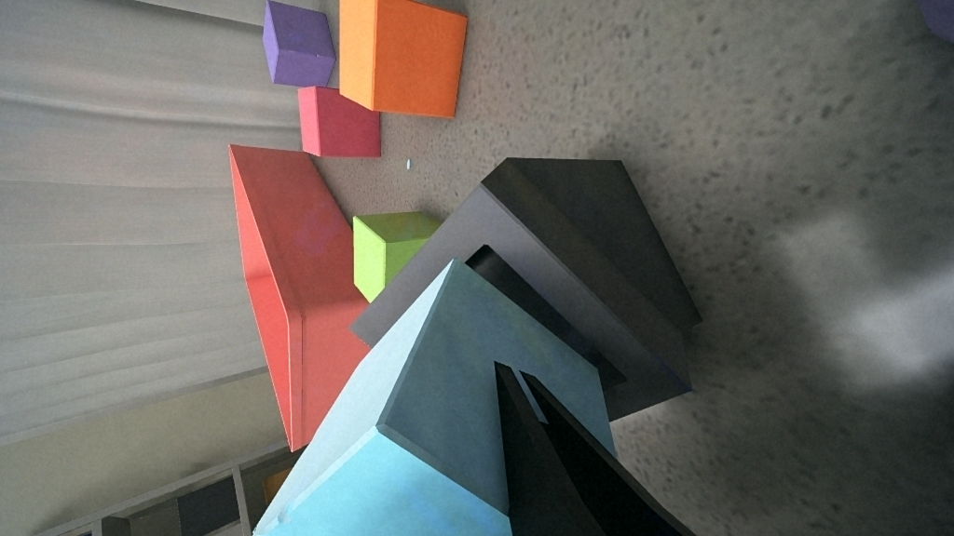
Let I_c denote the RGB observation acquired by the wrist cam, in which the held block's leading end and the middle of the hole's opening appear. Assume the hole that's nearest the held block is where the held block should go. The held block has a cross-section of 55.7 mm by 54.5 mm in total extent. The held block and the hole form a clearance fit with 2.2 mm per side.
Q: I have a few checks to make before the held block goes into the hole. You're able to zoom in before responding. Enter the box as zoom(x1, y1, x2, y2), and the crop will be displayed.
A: zoom(280, 46, 770, 536)
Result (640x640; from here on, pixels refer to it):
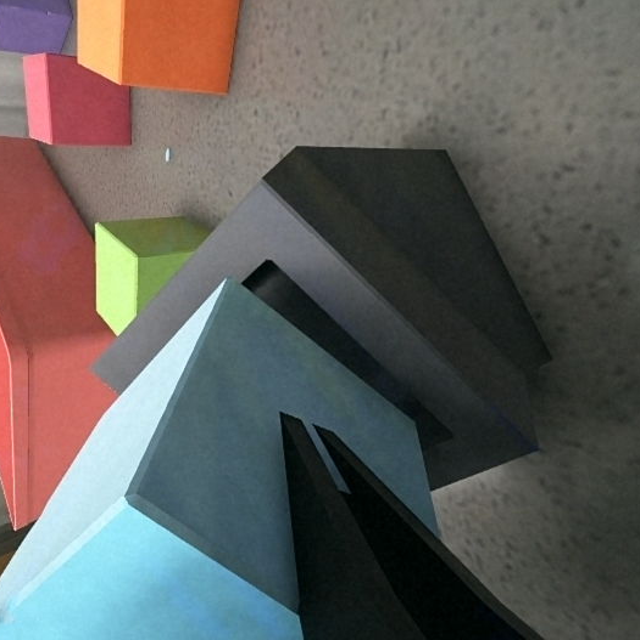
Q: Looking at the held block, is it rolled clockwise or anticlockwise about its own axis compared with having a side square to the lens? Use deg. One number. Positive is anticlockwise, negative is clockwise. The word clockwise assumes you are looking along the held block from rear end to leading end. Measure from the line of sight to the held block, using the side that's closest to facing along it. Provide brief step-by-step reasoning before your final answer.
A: Across its leading end, its midline runs from (160, 350) to (335, 479)
Square to the camera, that would run from (141, 392) to (363, 444)
So it's rolled about 29° clockwise
So: -29
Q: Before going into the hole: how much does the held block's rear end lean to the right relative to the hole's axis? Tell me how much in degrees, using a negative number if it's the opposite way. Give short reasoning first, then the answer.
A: Leading end at (251, 417)
30 mm back along its center line: (228, 523)
If it were straight, that would be at (200, 524)
The difference has a component of 24.7 px to the right
At about 5.24 px/mm, that's 24.7 / 5.24 = 4.7 mm
Its rear end leans asin(4.7 / 30) = 9° that way, so its leading end points to the left
So: +9
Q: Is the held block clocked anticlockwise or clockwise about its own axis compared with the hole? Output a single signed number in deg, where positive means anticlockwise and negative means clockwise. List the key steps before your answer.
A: Across its leading end, its midline runs from (160, 350) to (335, 479)
Matched to the hole, that would run from (162, 348) to (332, 481)
So it's rolled about 2° anticlockwise
So: +2
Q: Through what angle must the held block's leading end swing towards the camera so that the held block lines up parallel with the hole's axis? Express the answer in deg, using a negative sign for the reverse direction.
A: +7
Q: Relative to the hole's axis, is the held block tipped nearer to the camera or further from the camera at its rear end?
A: nearer
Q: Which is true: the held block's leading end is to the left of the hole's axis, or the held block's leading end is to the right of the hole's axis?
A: left
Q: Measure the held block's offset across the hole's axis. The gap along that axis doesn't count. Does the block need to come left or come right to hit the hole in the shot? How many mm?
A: Right, 5.3 mm
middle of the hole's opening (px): (280, 404)
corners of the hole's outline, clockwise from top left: (139, 378), (268, 257), (456, 436), (289, 510)
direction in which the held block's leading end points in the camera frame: [0.14, -0.44, 0.89]
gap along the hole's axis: 8.3 mm
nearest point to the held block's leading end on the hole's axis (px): (271, 427)
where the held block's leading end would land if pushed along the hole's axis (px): (262, 395)
